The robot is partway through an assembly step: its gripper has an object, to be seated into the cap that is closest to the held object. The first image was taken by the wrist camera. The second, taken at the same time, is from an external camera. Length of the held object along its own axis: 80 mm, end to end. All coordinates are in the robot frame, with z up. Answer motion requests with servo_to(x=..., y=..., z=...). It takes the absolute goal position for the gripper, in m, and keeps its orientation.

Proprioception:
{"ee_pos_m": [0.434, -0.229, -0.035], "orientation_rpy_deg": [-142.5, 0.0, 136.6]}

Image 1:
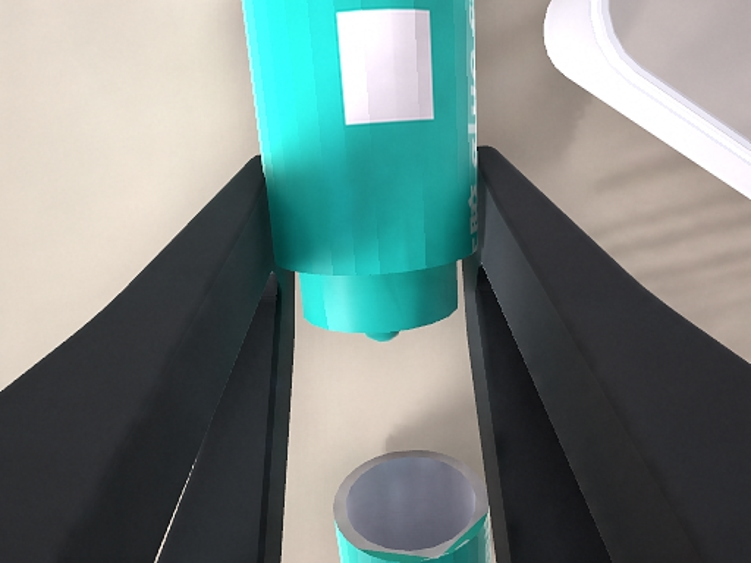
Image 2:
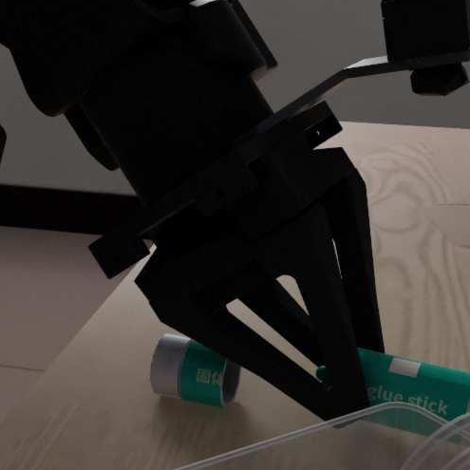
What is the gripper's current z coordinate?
-0.035
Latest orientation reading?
[-142.5, 0.0, 136.6]
